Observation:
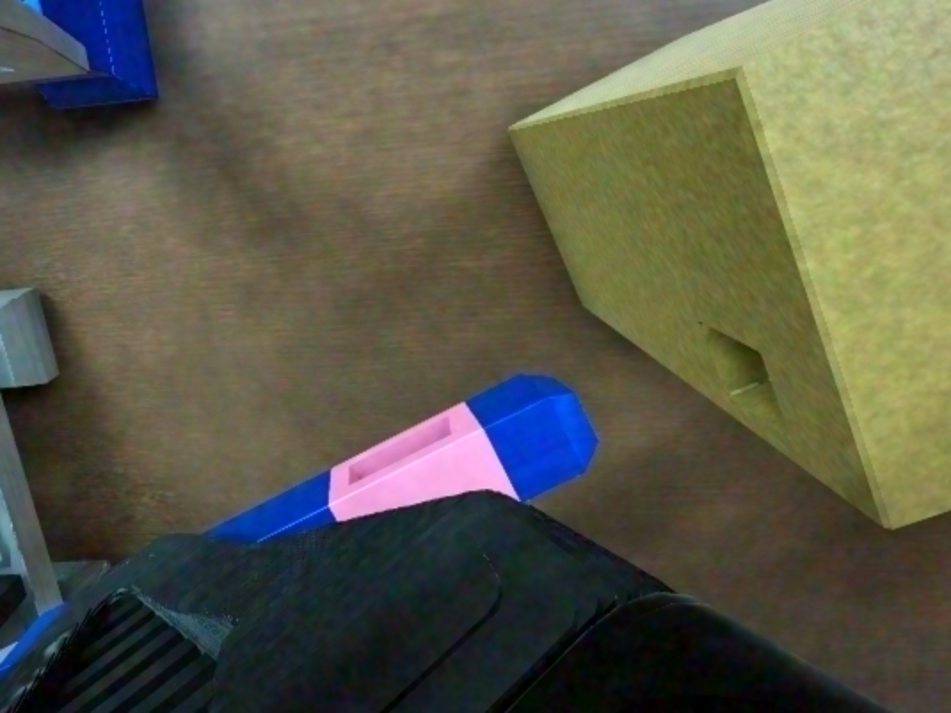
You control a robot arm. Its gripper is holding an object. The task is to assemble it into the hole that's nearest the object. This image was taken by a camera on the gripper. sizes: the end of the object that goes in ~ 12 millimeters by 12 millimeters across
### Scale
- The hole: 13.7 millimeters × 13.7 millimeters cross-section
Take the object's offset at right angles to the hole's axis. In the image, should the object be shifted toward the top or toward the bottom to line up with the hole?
Toward the bottom

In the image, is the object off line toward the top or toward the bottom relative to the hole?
Toward the top

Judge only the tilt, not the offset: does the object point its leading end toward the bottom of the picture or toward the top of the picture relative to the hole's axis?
Up

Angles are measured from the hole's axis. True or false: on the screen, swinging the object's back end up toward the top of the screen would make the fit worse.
False

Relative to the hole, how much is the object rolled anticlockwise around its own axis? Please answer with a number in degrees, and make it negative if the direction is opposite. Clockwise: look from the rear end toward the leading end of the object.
6

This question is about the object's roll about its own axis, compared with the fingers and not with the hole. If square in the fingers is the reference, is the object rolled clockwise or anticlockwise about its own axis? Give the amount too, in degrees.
Anticlockwise, 7 degrees

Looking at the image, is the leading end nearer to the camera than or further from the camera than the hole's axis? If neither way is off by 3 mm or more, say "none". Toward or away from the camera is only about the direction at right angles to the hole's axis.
Nearer

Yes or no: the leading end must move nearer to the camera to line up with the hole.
No

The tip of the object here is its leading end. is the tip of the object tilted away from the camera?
yes

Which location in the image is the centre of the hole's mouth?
(742, 376)

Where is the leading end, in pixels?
(575, 407)

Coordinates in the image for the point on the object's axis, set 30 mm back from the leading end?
(388, 499)

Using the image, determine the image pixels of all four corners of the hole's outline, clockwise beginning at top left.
(698, 320), (760, 352), (792, 440), (727, 395)

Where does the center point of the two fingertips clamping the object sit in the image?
(155, 597)

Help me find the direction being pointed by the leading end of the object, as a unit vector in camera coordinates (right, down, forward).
[0.89, -0.46, -0.05]

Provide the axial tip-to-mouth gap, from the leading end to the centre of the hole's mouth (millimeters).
22.6 mm

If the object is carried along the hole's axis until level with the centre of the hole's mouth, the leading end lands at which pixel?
(735, 341)

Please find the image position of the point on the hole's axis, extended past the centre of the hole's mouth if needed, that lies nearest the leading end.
(587, 438)
